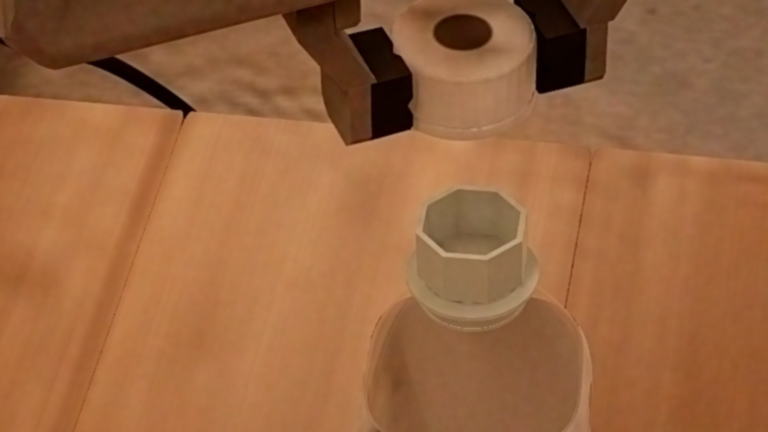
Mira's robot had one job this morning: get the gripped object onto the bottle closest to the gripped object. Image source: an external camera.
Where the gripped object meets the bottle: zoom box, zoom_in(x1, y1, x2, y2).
zoom_in(290, 0, 620, 330)
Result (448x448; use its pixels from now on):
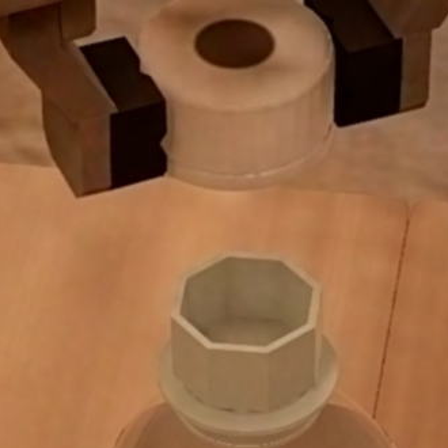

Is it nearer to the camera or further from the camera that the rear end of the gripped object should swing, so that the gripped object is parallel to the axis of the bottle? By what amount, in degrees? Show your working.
Lower end at (234, 129)
10 mm back along its center line: (234, 80)
If it were straight, that would be at (233, 81)
The difference has a component of 0.5 px further from the camera
At about 3.97 px/mm, that's 0.5 / 3.97 = 0.1 mm
Its rear end leans asin(0.1 / 10) = 1° that way, so its lower end points nearer to the camera
Answer: nearer, 1°

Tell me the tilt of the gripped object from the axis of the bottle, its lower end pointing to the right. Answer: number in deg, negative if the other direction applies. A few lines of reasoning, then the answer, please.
Lower end at (234, 129)
10 mm back along its center line: (234, 80)
If it were straight, that would be at (233, 81)
The difference has a component of 1.0 px to the right
At about 6.31 px/mm, that's 1.0 / 6.31 = 0.2 mm
Its rear end leans asin(0.2 / 10) = 1° that way, so its lower end points to the left
Answer: -1
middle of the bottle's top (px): (246, 300)
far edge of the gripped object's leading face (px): (233, 69)
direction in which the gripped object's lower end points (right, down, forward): [0.02, 0.74, 0.67]
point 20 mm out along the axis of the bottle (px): (244, 211)
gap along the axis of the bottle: 38.0 mm
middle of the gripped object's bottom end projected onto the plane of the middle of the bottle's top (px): (238, 303)
